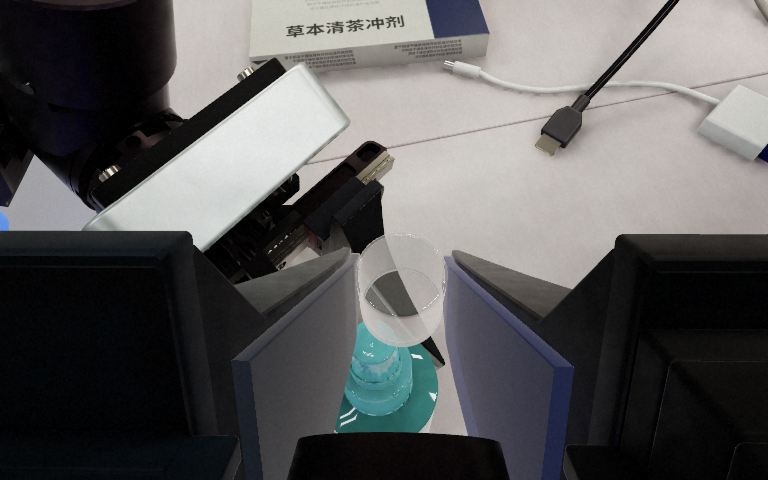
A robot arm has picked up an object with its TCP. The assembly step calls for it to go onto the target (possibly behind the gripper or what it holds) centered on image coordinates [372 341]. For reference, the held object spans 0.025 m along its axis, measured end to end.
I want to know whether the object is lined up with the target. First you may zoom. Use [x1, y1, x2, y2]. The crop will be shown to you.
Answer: [290, 180, 520, 410]
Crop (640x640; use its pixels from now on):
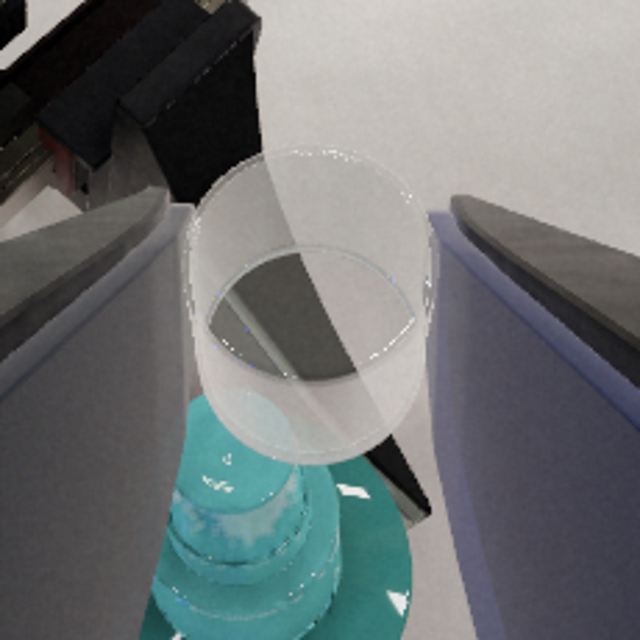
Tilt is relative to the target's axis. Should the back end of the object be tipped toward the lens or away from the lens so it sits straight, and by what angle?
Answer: Away from the lens, 7°
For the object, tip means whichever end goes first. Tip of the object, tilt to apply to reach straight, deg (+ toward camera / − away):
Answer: 7°
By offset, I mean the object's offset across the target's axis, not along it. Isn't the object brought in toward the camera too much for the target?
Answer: Yes
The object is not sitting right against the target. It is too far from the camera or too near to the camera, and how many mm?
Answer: Too near to the camera, by 2.0 mm.
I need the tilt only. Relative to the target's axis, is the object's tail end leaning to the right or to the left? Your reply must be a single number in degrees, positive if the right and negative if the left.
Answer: -1
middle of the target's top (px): [229, 448]
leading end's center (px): [310, 352]
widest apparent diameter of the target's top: 133 px
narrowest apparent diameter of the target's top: 126 px
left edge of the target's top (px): [162, 454]
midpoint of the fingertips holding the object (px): [311, 259]
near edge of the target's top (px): [234, 514]
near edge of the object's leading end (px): [322, 465]
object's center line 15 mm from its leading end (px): [310, 300]
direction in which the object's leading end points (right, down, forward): [0.03, 0.40, 0.91]
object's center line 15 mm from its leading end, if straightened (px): [309, 278]
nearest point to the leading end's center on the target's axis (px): [212, 341]
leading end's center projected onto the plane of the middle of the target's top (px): [311, 457]
